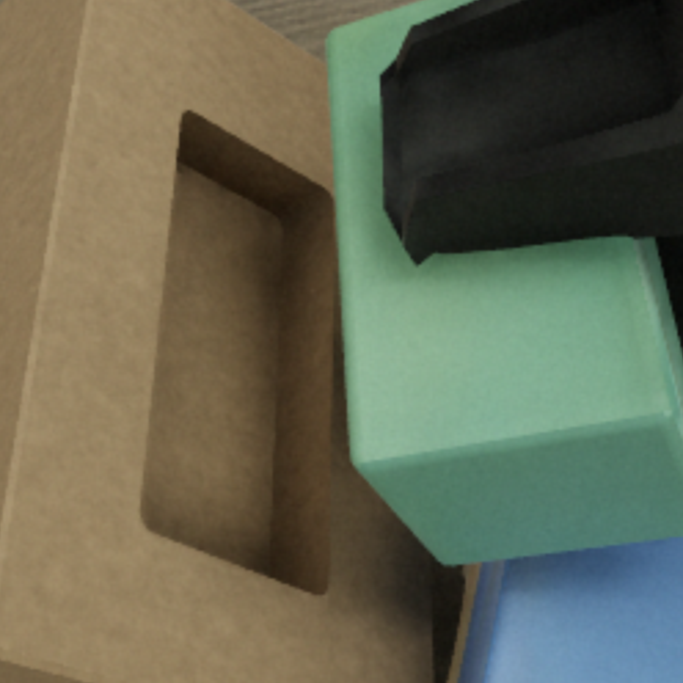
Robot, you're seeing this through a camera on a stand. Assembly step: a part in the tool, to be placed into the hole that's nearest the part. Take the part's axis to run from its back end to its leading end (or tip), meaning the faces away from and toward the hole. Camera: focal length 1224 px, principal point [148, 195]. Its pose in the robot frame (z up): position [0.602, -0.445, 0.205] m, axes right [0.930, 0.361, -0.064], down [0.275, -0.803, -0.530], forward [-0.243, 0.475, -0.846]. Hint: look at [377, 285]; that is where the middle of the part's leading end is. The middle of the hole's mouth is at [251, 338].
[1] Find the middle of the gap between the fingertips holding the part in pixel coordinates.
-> [434, 241]
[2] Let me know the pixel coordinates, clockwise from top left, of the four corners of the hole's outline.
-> [181, 104], [335, 194], [328, 598], [137, 532]
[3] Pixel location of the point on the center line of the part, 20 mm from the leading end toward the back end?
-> [550, 246]
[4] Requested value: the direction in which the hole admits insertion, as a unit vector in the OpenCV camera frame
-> [-0.63, 0.37, 0.68]
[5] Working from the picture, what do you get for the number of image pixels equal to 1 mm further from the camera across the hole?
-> 5.2
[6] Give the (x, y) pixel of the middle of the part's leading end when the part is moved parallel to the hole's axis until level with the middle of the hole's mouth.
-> [251, 338]
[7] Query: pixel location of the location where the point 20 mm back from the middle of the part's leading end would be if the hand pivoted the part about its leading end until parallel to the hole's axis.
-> [520, 226]
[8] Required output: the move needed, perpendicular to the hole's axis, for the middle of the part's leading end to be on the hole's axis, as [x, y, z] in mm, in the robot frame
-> [0.0, -0.1, 0.0]
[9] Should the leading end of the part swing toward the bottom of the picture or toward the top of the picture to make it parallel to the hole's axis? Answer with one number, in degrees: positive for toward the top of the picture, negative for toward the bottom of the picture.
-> -10
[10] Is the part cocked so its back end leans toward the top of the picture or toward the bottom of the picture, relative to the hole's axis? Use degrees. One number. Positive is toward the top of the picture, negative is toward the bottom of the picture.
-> -10
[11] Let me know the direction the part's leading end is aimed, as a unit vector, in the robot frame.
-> [-0.85, -0.32, -0.42]
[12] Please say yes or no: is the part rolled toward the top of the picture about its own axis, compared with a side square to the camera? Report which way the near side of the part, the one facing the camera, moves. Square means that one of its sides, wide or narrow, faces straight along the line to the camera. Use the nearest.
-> yes
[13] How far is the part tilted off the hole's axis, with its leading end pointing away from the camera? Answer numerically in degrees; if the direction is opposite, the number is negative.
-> -21
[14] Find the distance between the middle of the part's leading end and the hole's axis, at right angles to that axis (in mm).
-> 0.1 mm
